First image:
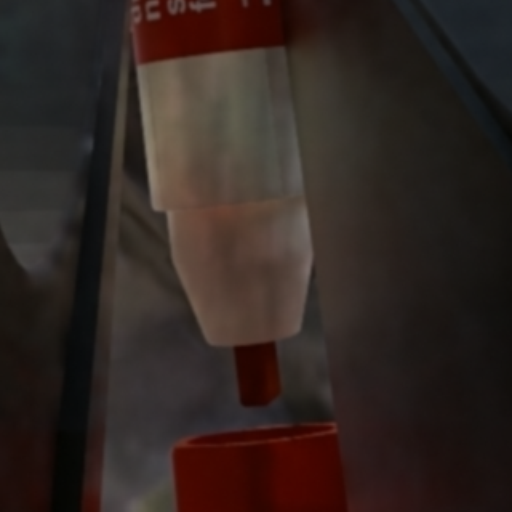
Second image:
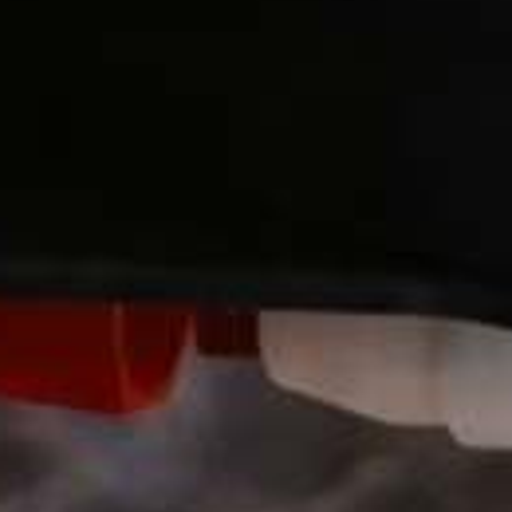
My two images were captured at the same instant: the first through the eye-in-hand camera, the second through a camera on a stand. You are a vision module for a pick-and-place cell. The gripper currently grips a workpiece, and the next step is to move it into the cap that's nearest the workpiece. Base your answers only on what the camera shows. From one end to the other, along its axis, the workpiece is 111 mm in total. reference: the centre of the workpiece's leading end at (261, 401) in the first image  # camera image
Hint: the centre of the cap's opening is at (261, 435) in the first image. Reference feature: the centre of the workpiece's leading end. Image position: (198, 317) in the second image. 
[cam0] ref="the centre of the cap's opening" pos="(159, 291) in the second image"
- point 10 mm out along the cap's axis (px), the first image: (250, 323)
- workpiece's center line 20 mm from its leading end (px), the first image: (236, 189)
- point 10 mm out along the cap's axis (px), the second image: (299, 307)
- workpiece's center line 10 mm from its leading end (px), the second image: (338, 316)
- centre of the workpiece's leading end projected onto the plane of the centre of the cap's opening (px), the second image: (160, 313)
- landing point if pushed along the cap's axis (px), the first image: (264, 433)
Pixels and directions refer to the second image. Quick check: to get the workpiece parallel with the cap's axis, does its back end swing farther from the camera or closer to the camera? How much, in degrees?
3.9 degrees farther
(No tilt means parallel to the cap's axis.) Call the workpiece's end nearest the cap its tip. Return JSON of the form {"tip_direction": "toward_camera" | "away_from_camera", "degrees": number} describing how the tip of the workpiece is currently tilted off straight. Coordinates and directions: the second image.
{"tip_direction": "away_from_camera", "degrees": 3.9}
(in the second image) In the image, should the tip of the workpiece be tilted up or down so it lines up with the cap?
up
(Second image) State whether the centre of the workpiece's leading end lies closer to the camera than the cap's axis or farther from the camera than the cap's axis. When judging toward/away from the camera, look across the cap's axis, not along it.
farther
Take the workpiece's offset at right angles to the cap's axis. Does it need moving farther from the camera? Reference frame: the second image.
No.
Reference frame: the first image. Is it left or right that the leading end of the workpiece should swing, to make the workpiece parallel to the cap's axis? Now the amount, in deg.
1.3 degrees left
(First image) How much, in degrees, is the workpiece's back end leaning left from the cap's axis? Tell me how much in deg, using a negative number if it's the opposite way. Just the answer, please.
+1.3
